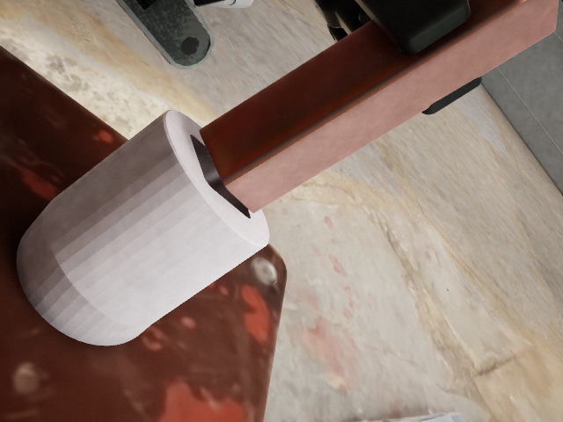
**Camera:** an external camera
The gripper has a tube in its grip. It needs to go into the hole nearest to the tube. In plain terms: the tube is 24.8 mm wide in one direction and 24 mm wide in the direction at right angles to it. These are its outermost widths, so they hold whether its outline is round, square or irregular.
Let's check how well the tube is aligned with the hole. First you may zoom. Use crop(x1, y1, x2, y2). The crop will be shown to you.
crop(120, 0, 450, 330)
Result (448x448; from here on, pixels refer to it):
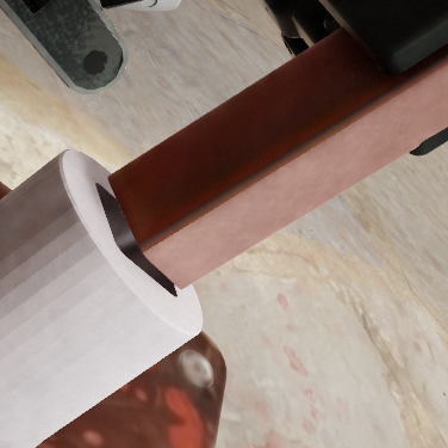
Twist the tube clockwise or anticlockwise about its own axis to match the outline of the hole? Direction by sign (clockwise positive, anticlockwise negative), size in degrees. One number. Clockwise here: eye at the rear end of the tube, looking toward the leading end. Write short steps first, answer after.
Across its leading end, its midline runs from (127, 196) to (164, 275)
Matched to the hole, that would run from (132, 202) to (159, 269)
So it's rolled about 13° anticlockwise
Answer: 13
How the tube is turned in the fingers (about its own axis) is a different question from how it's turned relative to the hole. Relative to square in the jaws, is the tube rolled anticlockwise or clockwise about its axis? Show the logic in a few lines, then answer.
Across its leading end, its midline runs from (127, 196) to (164, 275)
Square in the fingers, that would run from (130, 199) to (161, 272)
So it's rolled about 8° anticlockwise
Answer: anticlockwise
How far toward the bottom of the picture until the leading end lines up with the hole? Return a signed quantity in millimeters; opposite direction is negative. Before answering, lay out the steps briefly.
Leading end at (145, 234), hole at (136, 240)
Gap along the axis ≈ 2.4 mm
Pushed straight in, it lands at (137, 240)
Its miss has a component of 0.6 px toward the bottom of the picture
Scale that way ≈ 4.27 px/mm
Offset = 0.6 / 4.27 = 0.1 mm
Answer: -0.1
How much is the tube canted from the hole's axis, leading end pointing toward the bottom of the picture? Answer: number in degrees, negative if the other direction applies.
-4
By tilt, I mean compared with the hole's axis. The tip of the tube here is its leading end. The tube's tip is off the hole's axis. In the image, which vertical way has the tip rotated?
Up
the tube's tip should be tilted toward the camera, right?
no
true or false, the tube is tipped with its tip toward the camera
true
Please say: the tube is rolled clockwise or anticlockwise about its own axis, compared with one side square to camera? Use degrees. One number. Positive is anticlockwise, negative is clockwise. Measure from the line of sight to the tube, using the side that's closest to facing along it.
-35
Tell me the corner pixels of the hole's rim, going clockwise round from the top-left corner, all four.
(93, 178), (152, 232), (180, 301), (117, 249)
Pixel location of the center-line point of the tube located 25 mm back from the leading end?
(235, 178)
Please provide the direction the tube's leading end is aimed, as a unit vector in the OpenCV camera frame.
[-0.85, 0.51, 0.13]
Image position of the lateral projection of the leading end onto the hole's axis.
(144, 234)
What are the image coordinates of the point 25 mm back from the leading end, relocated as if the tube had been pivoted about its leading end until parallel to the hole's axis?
(230, 171)
